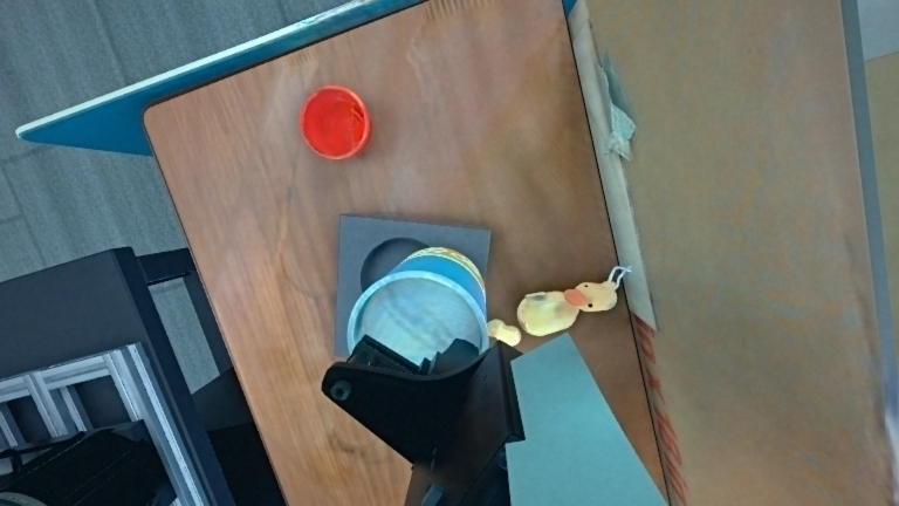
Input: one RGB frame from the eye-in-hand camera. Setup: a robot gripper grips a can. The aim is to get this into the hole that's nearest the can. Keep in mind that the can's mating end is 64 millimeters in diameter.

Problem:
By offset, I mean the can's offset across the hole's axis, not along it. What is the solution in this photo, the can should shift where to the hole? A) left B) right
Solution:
A
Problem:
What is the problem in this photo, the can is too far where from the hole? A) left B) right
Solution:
B
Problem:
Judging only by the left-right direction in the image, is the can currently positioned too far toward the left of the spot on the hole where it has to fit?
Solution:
No
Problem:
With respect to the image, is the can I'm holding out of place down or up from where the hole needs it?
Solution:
down
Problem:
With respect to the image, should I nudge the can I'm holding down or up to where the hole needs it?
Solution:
up
